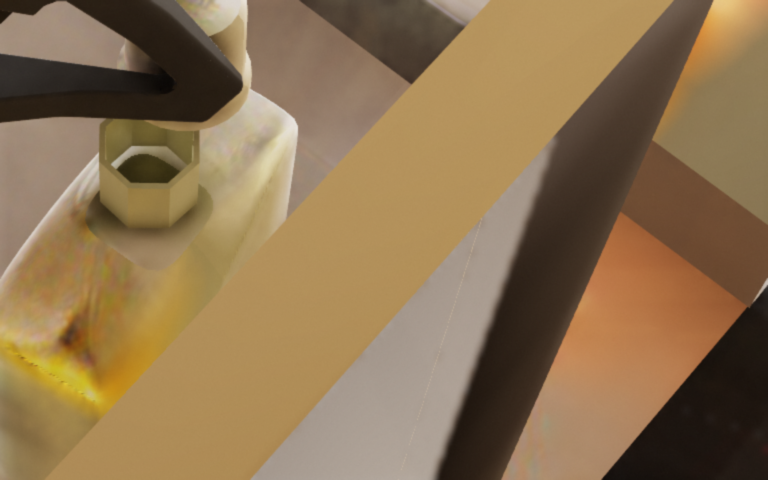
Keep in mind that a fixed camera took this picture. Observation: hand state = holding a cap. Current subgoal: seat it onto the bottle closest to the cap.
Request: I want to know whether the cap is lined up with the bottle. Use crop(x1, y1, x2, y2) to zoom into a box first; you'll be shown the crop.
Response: crop(20, 0, 340, 320)
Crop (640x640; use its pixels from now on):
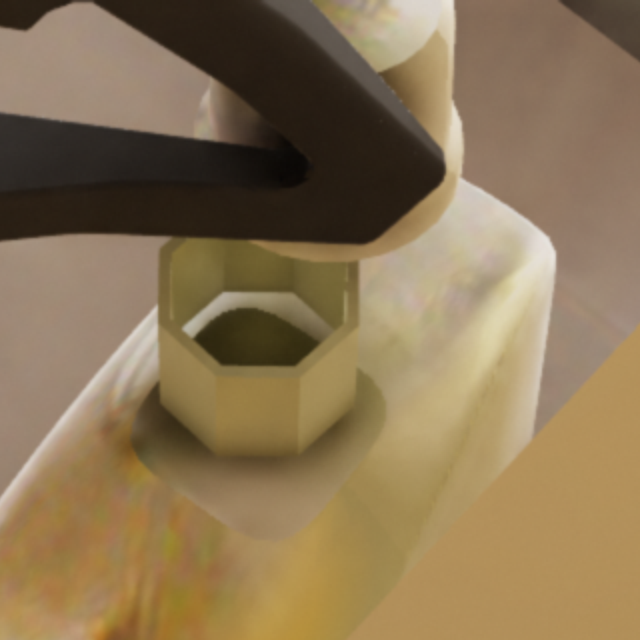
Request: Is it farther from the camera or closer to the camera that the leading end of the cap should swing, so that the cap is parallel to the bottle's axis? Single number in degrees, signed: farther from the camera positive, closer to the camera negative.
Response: 12
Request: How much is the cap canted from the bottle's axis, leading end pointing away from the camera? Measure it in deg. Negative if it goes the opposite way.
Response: -12
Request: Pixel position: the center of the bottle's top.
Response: [259, 287]
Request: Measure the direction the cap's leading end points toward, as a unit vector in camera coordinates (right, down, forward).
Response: [-0.10, 0.60, 0.80]
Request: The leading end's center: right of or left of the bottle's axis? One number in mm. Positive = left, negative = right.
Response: -7.3
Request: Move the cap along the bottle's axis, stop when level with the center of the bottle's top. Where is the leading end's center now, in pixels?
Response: [325, 227]
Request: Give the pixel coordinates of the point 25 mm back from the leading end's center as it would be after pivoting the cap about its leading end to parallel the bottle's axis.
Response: [332, 47]
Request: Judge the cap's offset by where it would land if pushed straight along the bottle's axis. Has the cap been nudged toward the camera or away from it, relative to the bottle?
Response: Away from it
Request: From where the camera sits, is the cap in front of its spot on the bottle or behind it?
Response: behind
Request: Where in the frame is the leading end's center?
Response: [327, 159]
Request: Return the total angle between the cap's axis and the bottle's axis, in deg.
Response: 12 deg
